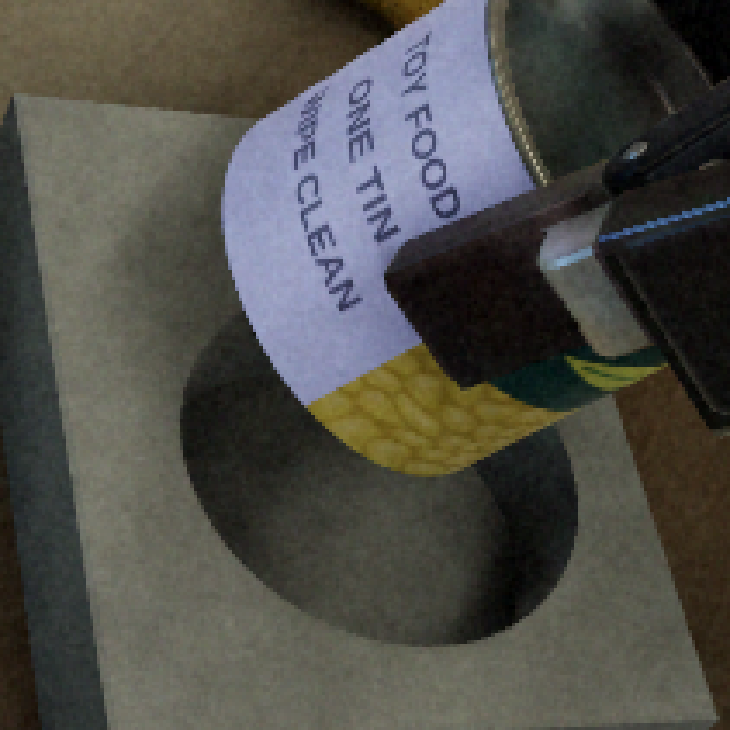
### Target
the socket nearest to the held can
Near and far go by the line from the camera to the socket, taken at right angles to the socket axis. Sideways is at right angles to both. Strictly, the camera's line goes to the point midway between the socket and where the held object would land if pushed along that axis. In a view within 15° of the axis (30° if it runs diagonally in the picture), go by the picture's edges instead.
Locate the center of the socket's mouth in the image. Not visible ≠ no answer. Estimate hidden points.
(386, 458)
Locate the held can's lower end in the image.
(369, 290)
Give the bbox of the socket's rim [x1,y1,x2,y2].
[181, 289, 578, 646]
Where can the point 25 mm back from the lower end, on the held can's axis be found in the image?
(486, 223)
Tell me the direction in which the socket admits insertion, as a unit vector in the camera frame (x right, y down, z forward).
[-0.44, 0.63, 0.64]
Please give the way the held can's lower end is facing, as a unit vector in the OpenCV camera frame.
[-0.77, 0.43, 0.47]
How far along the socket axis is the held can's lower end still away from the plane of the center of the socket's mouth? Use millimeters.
15.4 mm
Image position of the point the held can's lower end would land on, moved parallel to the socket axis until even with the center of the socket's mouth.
(335, 347)
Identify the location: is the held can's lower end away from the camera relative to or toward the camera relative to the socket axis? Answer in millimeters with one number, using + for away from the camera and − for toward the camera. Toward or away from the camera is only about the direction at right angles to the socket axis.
14.4
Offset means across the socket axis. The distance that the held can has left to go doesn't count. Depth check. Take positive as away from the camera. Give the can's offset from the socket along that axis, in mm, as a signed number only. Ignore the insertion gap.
+14.4
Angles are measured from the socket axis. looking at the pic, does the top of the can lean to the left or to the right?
right
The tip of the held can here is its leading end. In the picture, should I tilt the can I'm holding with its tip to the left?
No
